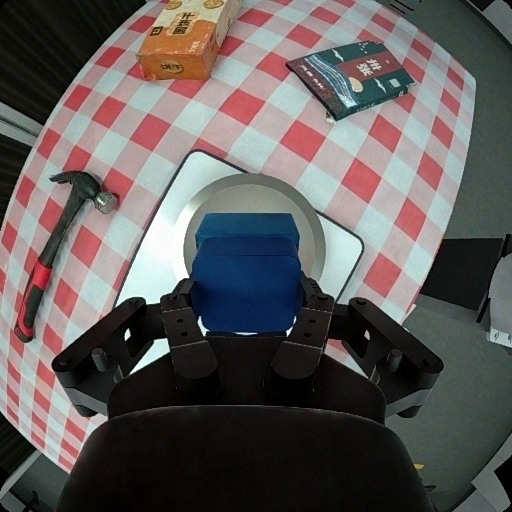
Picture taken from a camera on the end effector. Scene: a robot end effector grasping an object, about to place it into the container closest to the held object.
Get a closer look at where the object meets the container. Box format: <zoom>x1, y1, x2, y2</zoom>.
<zoom>140, 110, 380, 350</zoom>
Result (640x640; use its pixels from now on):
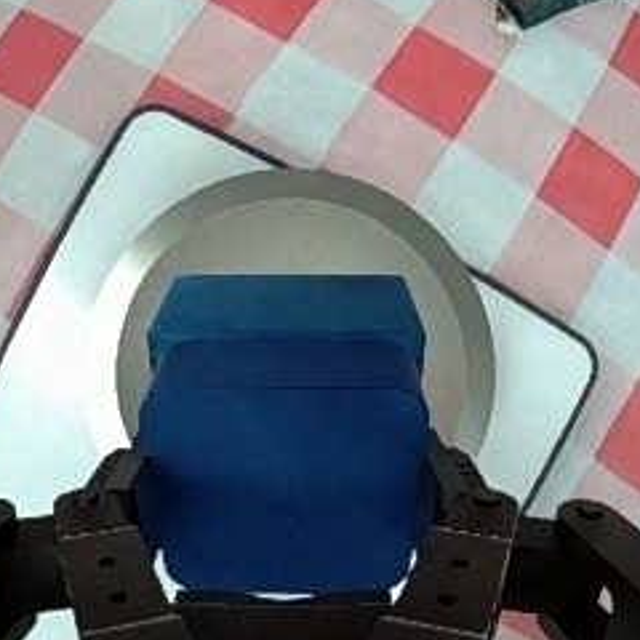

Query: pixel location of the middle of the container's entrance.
(289,375)

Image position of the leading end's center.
(289,374)

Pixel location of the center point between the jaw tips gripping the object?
(287,469)

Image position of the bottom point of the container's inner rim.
(290,549)

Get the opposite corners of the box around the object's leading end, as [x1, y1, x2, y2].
[173, 273, 405, 461]

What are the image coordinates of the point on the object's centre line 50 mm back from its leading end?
(286,481)

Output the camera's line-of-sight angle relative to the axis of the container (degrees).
1.6 degrees

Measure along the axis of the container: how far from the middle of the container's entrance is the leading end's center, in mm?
Unclear from nearly end-on: probably 11 to 33 mm. A side view would help.

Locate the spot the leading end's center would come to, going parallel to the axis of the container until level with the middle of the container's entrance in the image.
(290,373)

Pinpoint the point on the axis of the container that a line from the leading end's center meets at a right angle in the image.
(289,376)

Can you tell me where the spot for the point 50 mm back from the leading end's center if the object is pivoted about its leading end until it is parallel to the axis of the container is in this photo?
(287,380)

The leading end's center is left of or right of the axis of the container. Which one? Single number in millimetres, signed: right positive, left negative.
+0.2

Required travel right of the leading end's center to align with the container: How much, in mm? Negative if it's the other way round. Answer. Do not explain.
-0.2

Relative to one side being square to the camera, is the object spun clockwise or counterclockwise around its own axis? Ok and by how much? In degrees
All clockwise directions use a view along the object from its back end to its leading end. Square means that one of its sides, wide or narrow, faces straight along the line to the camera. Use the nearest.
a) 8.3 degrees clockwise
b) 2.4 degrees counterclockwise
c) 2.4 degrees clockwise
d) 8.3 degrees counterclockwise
b

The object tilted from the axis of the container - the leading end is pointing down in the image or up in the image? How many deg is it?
Up, 27.8 degrees
